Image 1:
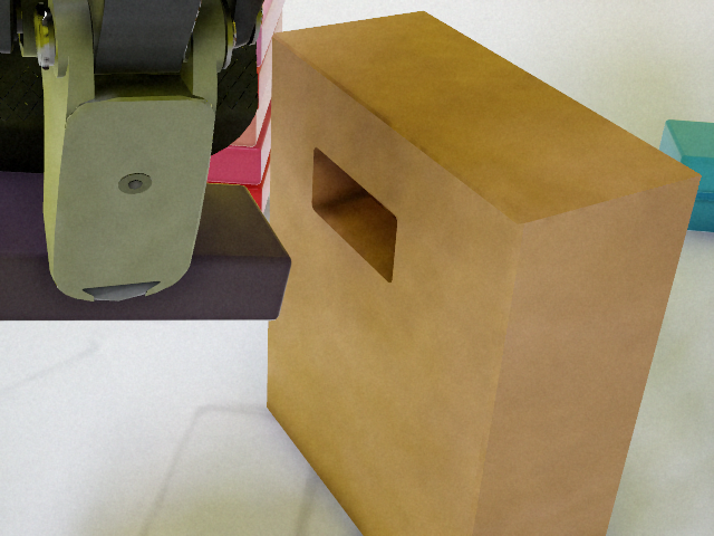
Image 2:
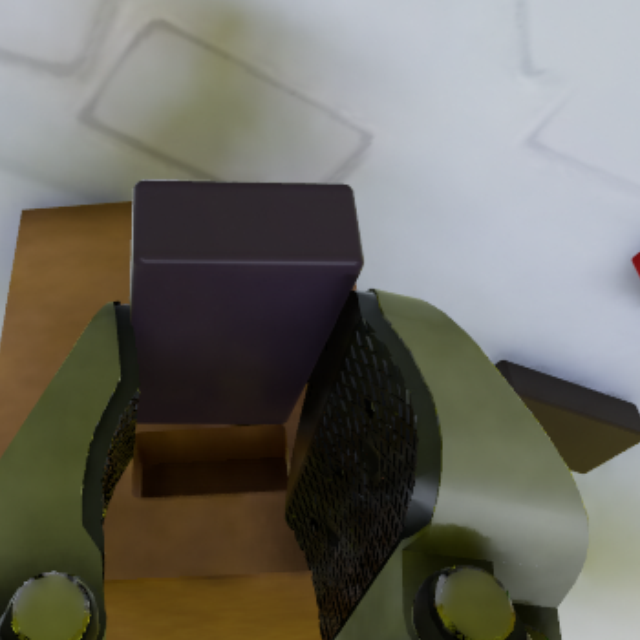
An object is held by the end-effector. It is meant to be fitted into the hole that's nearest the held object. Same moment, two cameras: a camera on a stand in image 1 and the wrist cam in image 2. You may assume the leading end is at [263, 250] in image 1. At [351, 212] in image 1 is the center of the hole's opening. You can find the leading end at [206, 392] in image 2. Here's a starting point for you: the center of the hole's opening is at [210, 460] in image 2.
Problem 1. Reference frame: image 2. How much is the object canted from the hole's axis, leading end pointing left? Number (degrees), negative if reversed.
8
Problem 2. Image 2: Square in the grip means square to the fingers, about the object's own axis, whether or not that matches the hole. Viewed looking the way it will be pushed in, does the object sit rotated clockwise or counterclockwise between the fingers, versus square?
counterclockwise
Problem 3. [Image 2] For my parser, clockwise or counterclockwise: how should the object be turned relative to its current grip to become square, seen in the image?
clockwise
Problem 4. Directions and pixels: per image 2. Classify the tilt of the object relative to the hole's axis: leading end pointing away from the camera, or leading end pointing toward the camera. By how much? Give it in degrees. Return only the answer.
13° away
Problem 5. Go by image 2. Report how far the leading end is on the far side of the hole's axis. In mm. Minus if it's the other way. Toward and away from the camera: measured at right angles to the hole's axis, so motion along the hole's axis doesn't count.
3.8
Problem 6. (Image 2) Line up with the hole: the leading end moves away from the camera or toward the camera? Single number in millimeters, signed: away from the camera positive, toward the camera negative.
-3.8
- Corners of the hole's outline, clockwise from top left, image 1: [314, 144], [397, 217], [391, 285], [311, 208]
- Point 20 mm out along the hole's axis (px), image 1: [255, 236]
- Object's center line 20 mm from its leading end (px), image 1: [155, 246]
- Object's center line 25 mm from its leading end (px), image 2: [220, 335]
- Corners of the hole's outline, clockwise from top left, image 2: [133, 432], [285, 423], [292, 490], [131, 498]
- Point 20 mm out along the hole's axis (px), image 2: [201, 405]
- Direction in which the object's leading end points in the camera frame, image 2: [-0.05, 0.54, 0.84]
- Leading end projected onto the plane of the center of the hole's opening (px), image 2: [213, 442]
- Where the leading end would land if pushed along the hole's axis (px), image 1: [348, 228]
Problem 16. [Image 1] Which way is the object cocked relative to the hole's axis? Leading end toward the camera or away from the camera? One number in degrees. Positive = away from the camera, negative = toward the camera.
-1
